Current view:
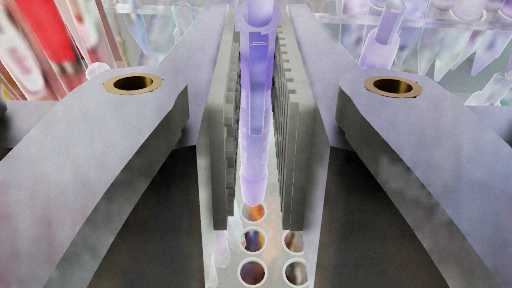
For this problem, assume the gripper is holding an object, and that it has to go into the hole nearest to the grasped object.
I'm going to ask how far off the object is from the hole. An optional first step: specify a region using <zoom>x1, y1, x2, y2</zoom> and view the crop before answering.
<zoom>210, 170, 310, 270</zoom>
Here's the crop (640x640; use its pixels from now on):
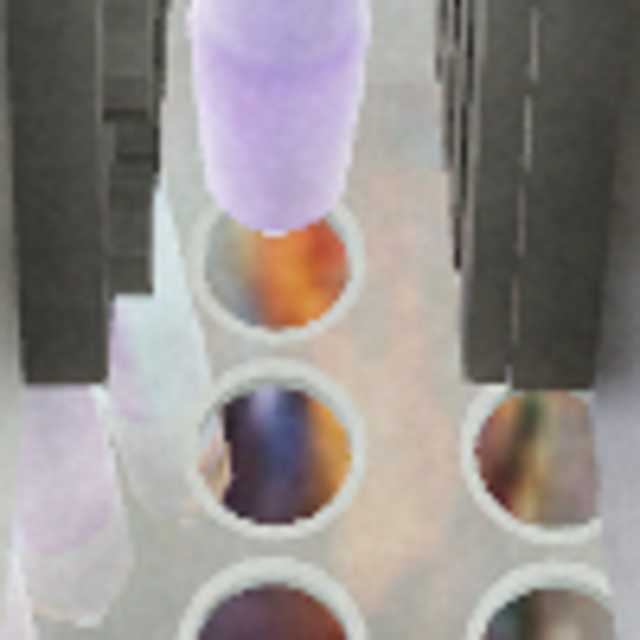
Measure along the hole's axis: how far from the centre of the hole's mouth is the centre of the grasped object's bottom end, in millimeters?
1 mm
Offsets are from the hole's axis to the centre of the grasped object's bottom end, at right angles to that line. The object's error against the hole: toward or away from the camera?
Away
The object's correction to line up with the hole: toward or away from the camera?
Toward
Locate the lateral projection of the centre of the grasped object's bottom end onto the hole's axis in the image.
(276, 254)
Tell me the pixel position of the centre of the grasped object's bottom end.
(274, 228)
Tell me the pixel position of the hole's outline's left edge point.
(201, 256)
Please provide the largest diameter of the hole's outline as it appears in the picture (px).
151
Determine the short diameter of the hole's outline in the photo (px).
140
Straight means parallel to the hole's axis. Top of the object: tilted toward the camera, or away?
Toward
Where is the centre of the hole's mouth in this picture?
(276, 258)
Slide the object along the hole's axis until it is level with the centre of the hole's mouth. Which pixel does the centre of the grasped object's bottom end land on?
(274, 232)
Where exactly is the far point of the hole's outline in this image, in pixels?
(277, 188)
